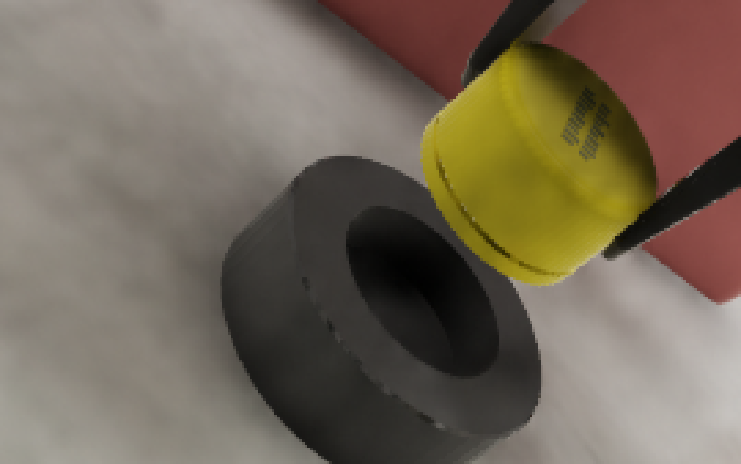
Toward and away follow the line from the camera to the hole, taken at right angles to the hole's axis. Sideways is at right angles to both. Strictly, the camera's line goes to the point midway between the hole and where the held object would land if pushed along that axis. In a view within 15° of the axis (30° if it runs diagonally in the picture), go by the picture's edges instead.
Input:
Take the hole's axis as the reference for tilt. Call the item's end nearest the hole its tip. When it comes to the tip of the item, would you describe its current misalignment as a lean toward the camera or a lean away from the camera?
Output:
Away

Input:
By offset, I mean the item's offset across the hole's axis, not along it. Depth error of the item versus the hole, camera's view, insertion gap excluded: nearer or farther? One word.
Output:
nearer

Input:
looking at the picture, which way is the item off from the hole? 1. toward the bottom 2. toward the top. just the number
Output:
2
